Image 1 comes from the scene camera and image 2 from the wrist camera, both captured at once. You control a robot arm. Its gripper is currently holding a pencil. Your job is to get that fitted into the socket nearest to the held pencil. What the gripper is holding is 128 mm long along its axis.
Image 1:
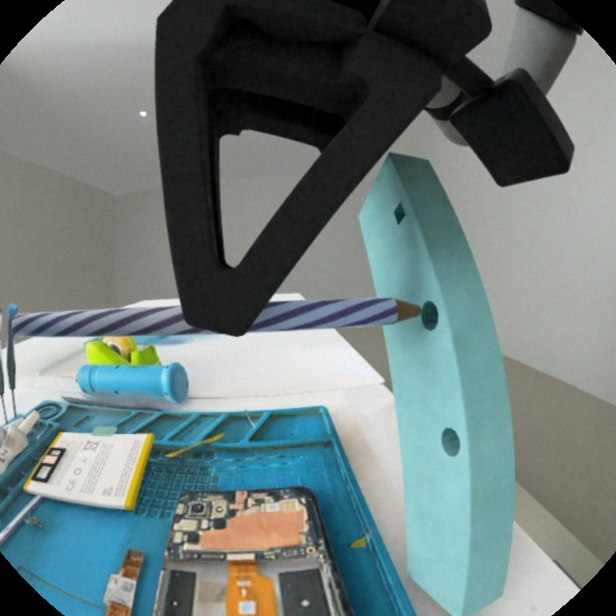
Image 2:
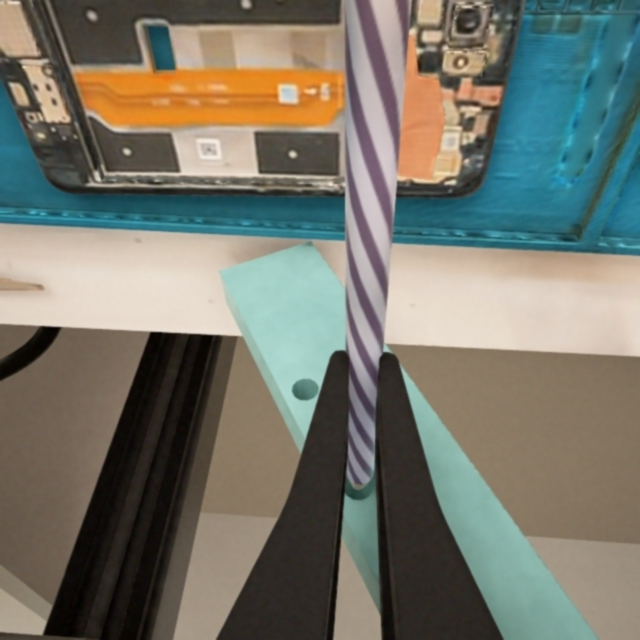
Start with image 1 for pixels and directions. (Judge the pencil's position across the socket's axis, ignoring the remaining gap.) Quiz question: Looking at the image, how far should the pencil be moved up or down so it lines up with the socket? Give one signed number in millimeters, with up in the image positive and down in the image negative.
-1.8 mm
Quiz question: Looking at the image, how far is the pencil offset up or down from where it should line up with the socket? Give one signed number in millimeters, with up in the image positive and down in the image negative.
+1.8 mm
